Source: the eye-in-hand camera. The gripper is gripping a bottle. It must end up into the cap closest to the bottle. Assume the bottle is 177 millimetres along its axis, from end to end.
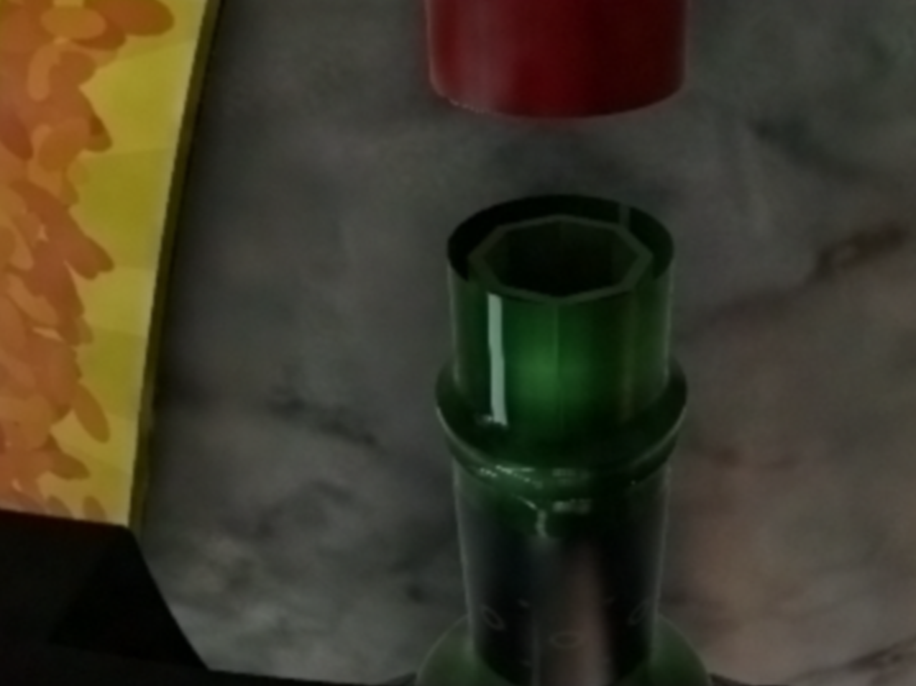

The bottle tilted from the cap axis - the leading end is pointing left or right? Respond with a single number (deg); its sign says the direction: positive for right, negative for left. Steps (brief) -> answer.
Leading end at [560, 243]
50 mm back along its center line: [562, 581]
If it were straight, that would be at [564, 578]
The difference has a component of 1.5 px left
At about 7.7 px/mm, that's 1.5 / 7.7 = 0.2 mm
Its back end leans asin(0.2 / 50) = 0° that way
Answer: 0
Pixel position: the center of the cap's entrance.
[558, 72]
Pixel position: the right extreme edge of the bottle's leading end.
[673, 242]
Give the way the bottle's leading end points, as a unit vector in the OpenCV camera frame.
[-0.01, -0.88, -0.47]
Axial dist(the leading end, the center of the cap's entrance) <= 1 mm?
no
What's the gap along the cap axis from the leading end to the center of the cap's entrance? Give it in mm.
17.0 mm
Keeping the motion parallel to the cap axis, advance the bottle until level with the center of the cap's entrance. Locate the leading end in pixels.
[558, 78]
